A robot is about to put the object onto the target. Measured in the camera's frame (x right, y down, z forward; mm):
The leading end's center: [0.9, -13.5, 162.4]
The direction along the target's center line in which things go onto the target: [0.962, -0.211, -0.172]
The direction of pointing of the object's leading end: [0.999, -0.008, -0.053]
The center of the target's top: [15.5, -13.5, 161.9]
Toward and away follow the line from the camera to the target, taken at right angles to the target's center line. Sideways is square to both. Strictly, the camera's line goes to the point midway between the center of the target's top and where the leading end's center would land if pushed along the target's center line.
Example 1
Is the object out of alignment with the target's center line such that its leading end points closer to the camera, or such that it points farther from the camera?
Farther
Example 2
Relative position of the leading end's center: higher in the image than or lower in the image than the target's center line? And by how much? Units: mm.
Higher, 3.2 mm
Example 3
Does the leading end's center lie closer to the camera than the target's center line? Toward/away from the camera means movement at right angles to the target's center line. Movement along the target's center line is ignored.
Yes
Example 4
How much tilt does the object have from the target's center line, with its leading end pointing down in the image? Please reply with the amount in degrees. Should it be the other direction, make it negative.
12.4
